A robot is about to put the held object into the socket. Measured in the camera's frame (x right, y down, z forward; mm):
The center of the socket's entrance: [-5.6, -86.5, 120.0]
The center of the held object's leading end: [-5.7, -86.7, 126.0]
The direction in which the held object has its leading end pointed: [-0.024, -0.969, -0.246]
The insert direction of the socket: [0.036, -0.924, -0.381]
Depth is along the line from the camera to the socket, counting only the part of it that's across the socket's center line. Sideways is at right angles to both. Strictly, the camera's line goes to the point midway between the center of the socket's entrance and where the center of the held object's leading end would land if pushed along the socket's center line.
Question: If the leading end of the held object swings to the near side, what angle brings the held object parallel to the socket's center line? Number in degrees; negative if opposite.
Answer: 8

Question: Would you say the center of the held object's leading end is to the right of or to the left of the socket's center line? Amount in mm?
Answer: right, 0.2 mm

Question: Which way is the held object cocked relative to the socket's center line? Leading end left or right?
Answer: left

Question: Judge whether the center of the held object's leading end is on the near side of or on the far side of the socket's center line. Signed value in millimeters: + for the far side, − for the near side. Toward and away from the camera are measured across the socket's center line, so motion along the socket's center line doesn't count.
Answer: 5.6
